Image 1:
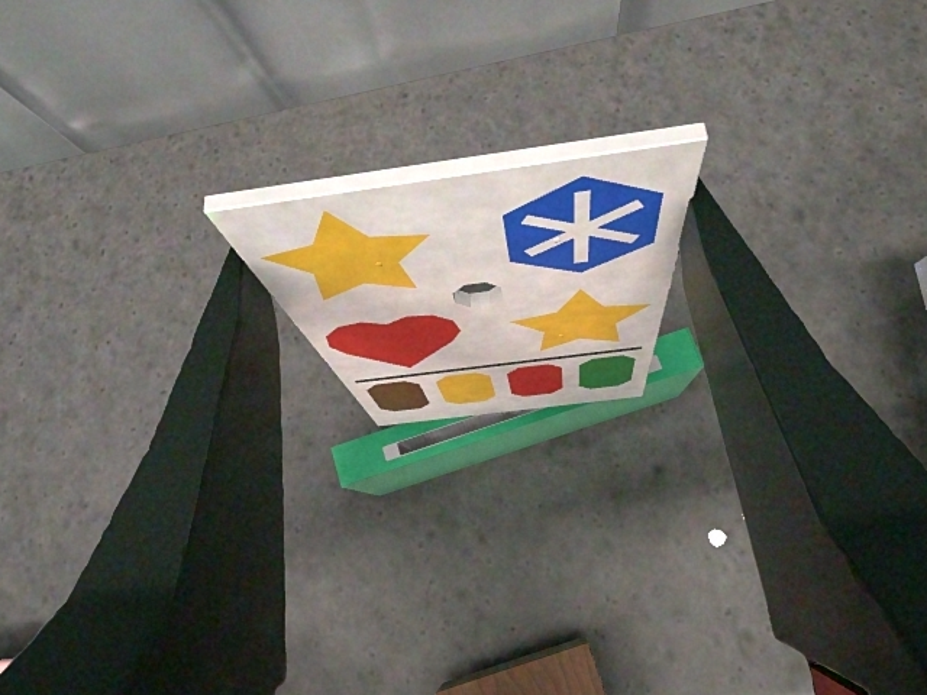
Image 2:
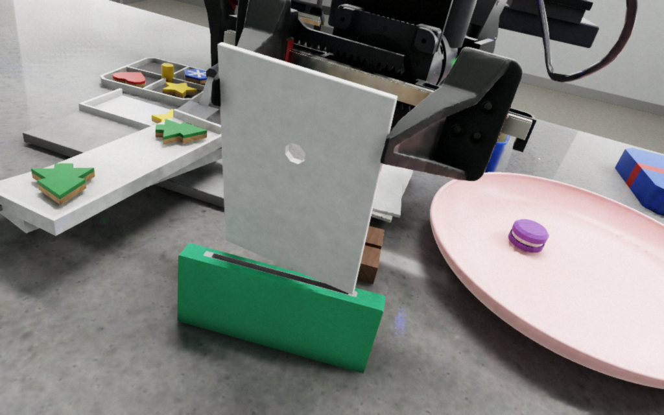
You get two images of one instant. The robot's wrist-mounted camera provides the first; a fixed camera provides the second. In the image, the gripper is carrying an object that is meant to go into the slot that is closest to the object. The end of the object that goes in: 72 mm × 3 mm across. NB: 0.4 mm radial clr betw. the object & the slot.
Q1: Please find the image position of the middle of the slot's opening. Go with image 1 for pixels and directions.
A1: (520, 408)
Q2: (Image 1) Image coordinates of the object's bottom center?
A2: (507, 406)
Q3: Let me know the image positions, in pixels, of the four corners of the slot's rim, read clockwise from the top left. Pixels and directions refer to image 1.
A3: (396, 443), (642, 360), (647, 372), (400, 455)
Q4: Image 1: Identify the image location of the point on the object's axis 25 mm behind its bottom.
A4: (498, 372)
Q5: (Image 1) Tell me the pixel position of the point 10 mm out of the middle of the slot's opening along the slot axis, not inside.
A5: (518, 401)
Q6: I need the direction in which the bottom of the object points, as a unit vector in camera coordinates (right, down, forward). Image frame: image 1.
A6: [0.14, 0.40, 0.91]
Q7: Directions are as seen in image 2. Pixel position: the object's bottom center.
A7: (287, 265)
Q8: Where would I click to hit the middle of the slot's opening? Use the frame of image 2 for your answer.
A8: (279, 273)
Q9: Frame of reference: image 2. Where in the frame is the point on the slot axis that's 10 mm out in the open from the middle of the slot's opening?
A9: (282, 258)
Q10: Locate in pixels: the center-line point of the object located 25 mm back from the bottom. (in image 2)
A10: (290, 228)
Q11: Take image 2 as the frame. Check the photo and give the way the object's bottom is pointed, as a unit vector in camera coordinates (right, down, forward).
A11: [-0.11, 0.76, 0.64]
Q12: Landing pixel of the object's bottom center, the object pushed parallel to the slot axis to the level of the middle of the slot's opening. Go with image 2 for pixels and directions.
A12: (285, 275)
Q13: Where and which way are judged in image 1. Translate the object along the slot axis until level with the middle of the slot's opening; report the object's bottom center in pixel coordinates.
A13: (509, 410)
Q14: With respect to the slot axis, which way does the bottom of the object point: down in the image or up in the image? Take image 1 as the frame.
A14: Down
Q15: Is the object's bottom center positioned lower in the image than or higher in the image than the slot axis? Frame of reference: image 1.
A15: Lower
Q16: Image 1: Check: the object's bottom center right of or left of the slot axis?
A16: Left
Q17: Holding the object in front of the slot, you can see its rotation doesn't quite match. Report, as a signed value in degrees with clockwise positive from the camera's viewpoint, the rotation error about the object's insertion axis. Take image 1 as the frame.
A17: +12.3 degrees
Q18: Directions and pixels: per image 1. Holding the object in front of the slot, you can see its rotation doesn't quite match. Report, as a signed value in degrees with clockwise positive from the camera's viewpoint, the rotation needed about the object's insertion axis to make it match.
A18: -12.3 degrees
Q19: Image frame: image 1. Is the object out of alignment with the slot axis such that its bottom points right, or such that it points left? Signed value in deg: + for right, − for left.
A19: 0.8
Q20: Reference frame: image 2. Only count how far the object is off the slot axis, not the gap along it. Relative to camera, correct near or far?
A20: Far
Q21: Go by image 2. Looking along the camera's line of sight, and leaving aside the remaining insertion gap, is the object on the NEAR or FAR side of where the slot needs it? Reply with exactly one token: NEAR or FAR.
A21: NEAR
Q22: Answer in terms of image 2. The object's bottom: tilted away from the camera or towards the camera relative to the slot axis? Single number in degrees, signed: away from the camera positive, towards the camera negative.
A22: 8.4
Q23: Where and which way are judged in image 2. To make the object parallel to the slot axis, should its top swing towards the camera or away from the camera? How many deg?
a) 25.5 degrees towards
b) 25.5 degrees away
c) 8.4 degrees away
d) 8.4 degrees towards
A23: c
